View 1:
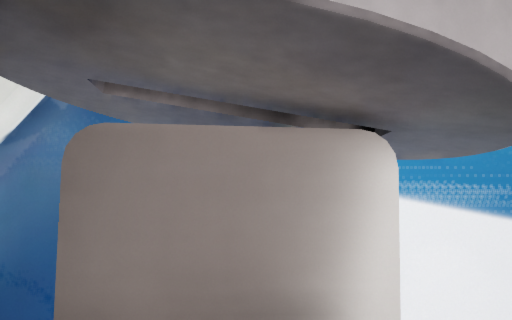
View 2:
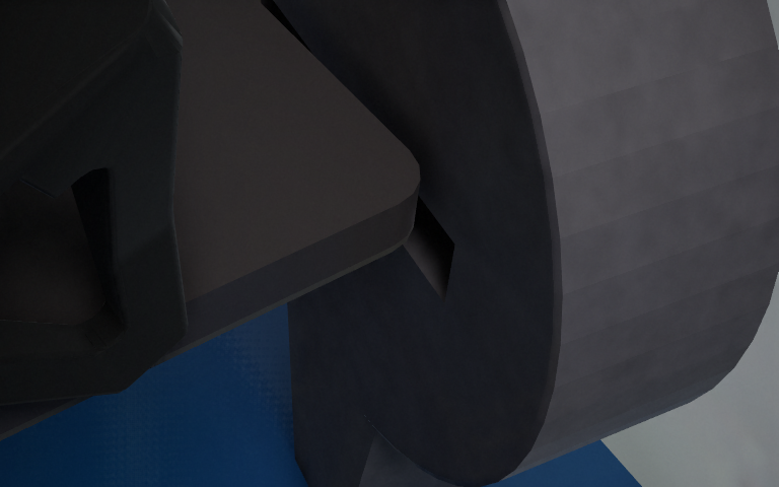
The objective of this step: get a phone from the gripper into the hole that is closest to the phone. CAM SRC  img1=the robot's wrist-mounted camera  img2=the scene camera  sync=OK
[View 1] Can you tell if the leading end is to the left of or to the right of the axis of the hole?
left

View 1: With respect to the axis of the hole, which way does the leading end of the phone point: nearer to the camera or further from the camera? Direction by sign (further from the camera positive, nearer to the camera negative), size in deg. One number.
-1

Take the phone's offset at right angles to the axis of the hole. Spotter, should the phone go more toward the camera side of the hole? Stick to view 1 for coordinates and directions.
No

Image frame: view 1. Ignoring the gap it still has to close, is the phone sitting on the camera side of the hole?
Yes

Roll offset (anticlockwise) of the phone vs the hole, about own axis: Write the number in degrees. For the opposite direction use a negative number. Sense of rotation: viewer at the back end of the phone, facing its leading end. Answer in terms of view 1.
-1

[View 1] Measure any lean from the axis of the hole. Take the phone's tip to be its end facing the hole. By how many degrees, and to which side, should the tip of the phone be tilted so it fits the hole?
8° to the right

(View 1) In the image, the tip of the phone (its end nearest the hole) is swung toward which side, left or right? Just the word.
left

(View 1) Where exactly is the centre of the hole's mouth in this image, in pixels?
x=241, y=111

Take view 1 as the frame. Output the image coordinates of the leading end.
x=234, y=129

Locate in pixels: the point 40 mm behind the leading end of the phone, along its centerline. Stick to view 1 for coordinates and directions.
x=231, y=300

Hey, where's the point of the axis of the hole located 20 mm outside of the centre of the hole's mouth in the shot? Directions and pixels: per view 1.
x=229, y=183

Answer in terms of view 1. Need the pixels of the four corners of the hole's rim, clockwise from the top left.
x=86, y=78, x=392, y=131, x=373, y=139, x=102, y=93

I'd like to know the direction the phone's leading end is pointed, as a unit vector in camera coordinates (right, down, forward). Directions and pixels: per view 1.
[0.01, -1.00, 0.09]

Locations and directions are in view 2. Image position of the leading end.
x=311, y=78

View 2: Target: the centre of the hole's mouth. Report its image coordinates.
x=346, y=132

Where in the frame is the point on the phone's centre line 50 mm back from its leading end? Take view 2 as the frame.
x=56, y=179

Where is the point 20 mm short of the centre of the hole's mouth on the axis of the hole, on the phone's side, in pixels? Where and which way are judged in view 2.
x=249, y=159

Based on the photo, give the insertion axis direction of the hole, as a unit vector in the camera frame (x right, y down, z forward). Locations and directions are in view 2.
[0.88, -0.28, 0.38]

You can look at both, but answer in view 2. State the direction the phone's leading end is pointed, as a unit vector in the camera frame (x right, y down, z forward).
[0.80, -0.38, 0.45]

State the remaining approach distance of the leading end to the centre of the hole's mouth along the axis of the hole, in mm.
7.8 mm

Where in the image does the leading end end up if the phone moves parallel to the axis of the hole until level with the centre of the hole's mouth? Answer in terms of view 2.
x=349, y=68

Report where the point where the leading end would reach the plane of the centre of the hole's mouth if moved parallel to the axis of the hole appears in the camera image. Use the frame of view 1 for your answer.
x=240, y=98

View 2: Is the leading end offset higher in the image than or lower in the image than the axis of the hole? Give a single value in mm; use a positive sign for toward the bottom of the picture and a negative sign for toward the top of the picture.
-11.3

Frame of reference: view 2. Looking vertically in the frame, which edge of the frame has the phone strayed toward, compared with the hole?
The top edge

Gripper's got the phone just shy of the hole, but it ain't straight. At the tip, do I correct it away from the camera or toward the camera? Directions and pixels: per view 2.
Toward

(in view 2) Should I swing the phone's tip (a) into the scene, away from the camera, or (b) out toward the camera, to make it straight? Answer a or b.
b
